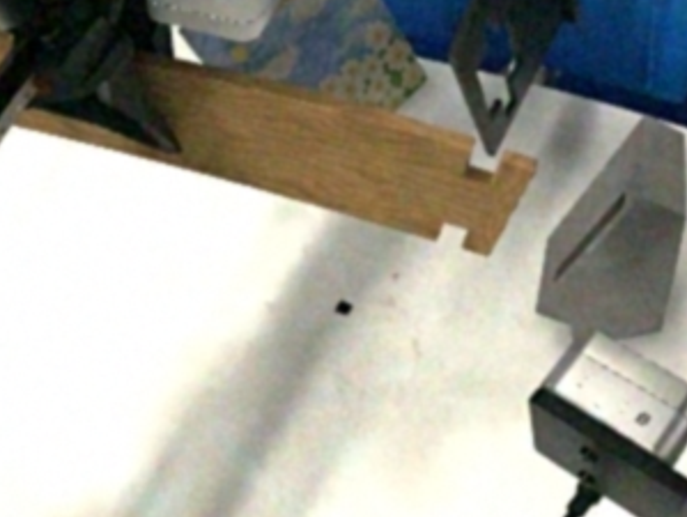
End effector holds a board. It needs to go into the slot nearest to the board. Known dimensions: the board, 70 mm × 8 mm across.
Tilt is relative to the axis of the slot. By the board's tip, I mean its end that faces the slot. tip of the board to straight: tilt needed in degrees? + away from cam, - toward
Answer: +3°
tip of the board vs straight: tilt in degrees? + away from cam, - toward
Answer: -3°
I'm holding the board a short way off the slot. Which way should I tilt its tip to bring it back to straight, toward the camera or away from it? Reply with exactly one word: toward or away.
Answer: away
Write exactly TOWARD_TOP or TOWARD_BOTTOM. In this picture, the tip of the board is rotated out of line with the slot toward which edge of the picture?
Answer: TOWARD_TOP
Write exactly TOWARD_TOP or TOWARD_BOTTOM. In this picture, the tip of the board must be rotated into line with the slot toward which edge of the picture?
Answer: TOWARD_BOTTOM
